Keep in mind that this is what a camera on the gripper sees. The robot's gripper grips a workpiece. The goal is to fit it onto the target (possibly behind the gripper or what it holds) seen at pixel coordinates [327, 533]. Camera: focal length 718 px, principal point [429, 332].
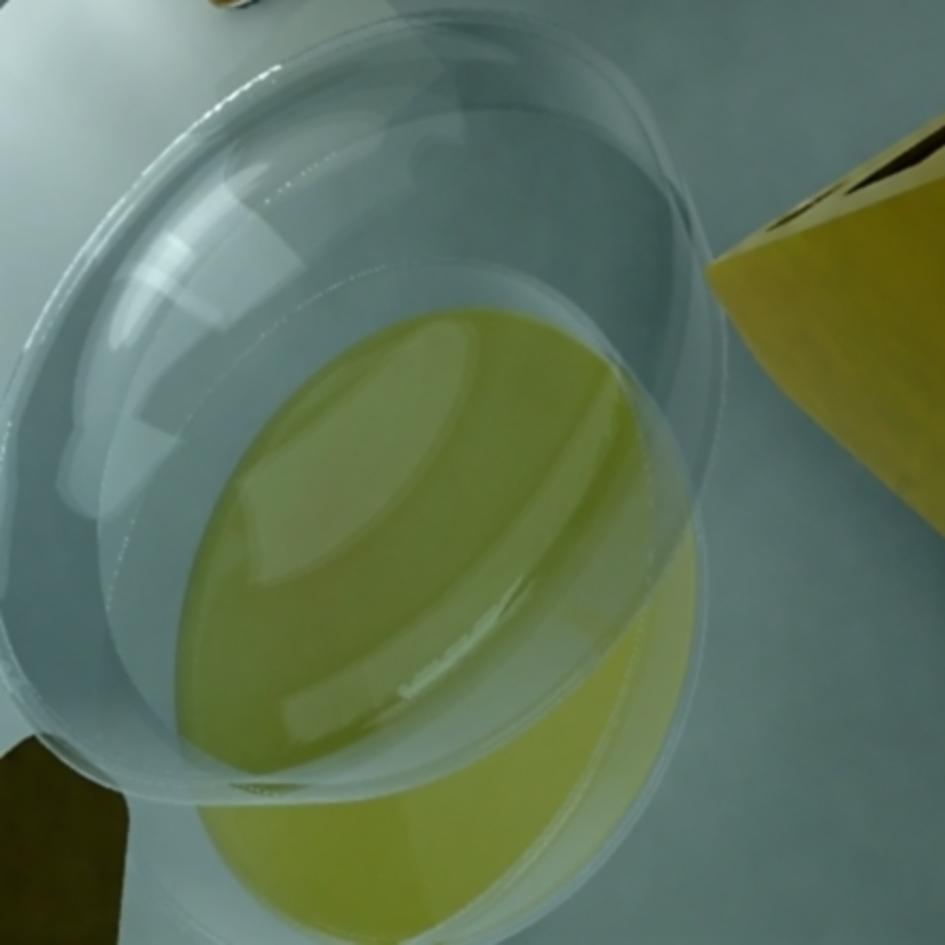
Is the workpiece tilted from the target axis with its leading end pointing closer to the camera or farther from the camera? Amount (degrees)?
Farther, 5 degrees
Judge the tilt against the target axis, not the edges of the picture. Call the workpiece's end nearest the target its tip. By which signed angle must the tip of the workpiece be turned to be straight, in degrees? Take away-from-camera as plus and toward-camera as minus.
-5°
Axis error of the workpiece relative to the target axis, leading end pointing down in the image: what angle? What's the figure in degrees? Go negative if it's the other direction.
-1
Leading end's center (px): [352, 381]
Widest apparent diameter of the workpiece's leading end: 751 px
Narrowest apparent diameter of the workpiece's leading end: 562 px
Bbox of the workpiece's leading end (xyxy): [96, 107, 727, 798]
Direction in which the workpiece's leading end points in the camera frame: [0.48, 0.46, 0.74]
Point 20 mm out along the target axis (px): [228, 486]
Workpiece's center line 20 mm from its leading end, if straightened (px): [257, 311]
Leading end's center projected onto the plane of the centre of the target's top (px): [389, 408]
